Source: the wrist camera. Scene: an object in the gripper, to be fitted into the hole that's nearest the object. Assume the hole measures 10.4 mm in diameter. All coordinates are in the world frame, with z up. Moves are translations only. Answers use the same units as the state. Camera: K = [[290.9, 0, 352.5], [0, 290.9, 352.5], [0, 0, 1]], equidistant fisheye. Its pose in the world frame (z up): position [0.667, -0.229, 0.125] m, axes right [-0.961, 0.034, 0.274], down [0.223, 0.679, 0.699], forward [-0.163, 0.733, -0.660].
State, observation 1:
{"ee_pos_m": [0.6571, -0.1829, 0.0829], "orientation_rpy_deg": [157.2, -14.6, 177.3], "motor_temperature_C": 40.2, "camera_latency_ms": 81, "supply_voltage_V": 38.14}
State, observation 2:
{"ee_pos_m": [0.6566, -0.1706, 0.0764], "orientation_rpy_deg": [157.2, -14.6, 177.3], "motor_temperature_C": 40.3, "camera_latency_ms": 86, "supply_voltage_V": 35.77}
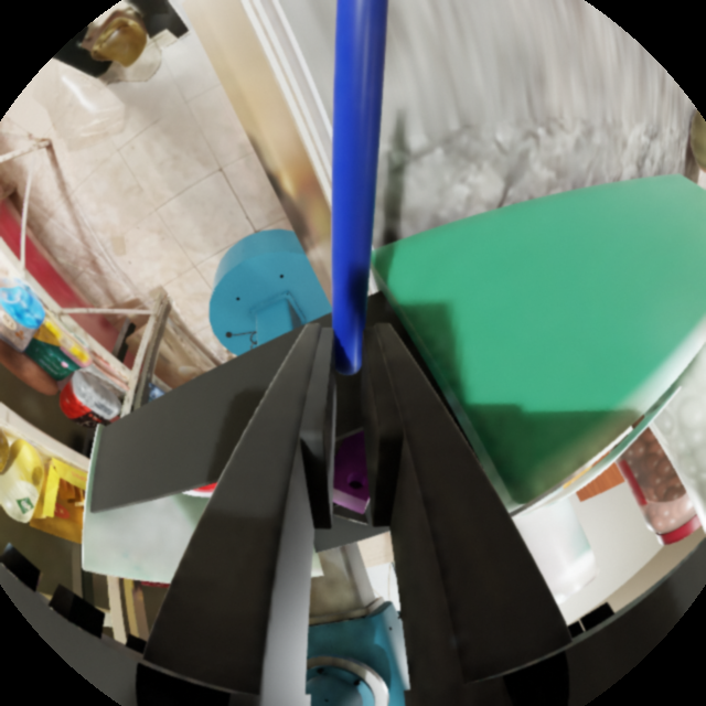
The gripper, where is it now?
[0.6566, -0.1706, 0.0764]

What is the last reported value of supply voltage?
35.77 V

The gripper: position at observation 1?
[0.6571, -0.1829, 0.0829]

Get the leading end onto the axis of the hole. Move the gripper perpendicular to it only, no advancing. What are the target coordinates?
[0.6489, -0.1700, 0.0760]
